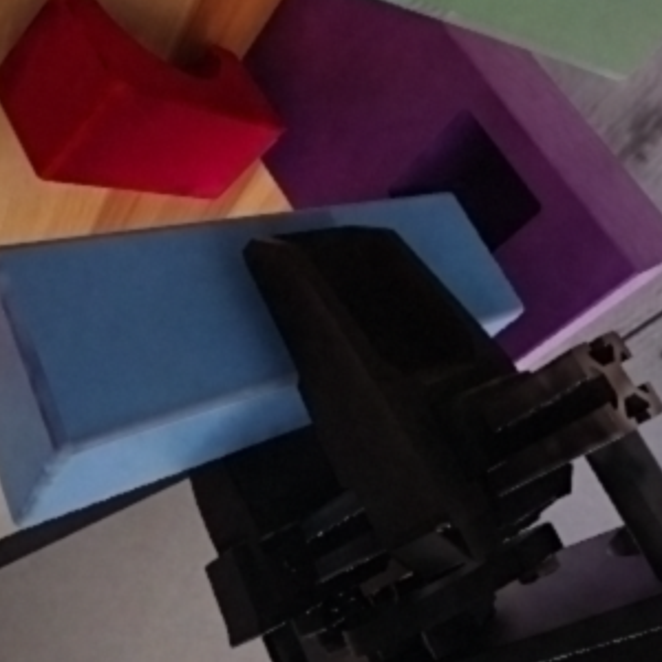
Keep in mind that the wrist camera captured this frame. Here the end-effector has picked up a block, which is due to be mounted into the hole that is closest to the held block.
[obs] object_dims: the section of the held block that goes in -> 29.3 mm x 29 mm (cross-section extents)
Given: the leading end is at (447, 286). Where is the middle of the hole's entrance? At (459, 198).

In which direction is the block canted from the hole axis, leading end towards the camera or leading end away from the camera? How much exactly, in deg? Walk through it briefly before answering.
If it were straight, the block would be seen about 33° from end-on
It's seen about 42° from end-on
Its tail end leans 42 - 33 = 9° away from the camera, so its leading end points towards the camera
Answer: Towards, 9°
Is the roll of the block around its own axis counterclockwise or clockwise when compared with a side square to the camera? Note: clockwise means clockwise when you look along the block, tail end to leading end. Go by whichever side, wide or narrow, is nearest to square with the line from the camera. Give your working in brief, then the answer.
Across its leading end, its midline runs from (414, 230) to (483, 345)
Square to the camera, that would run from (430, 219) to (464, 353)
So it's rolled about 22° counterclockwise
Answer: Counterclockwise
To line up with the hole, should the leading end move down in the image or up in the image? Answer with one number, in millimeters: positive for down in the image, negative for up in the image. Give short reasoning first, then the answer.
Leading end at (447, 286), hole at (459, 198)
Gap along the axis ≈ 19.6 mm
Pushed straight in, it lands at (492, 272)
Its miss has a component of 79.4 px down in the image
Scale that way ≈ 4.31 px/mm
Offset = 79.4 / 4.31 = 18.4 mm
Answer: -18.4
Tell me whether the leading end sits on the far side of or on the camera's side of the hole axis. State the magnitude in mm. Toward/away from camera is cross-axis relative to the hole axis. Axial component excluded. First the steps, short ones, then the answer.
Leading end at (447, 286), hole at (459, 198)
Gap along the axis ≈ 19.6 mm
Pushed straight in, it lands at (492, 272)
Its miss has a component of 16.8 px towards the camera
Scale that way ≈ 3.79 px/mm
Offset = 16.8 / 3.79 = 4.4 mm
Answer: Camera's side, 4.4 mm
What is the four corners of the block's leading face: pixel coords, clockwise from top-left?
(453, 188), (529, 308), (442, 377), (379, 267)
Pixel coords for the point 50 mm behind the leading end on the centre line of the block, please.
(248, 335)
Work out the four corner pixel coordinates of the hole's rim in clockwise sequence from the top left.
(465, 105), (544, 207), (453, 286), (385, 190)
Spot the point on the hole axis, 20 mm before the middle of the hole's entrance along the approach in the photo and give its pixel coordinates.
(411, 204)
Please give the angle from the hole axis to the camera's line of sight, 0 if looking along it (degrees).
31°
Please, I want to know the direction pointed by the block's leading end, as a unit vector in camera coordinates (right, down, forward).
[0.74, -0.15, 0.66]
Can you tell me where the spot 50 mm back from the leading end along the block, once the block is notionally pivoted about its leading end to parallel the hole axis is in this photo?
(281, 336)
